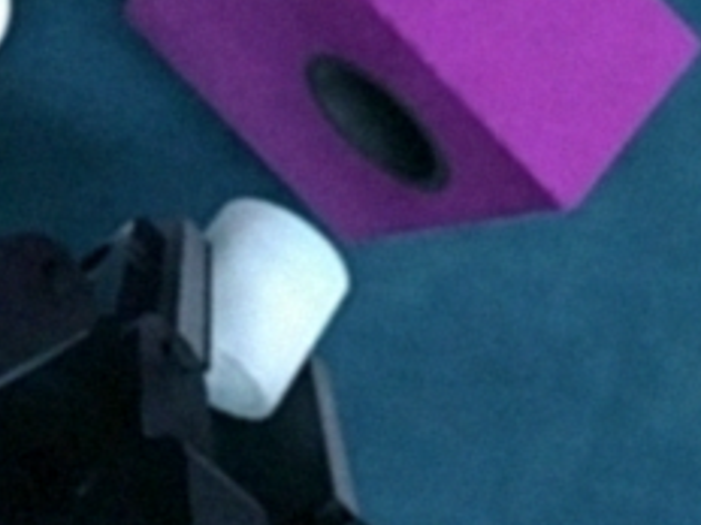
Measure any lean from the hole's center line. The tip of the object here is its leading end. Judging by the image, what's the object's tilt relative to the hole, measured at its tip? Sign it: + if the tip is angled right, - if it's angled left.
-7°

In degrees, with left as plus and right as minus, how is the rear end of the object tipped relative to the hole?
-7°

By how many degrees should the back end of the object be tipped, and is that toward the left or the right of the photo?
7°, toward the left.

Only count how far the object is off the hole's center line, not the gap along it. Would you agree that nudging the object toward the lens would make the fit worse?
No

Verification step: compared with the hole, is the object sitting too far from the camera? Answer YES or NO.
YES

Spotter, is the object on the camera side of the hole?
No

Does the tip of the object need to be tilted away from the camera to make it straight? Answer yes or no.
no

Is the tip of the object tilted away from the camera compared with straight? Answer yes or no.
yes

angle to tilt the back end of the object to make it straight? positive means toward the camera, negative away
-15°
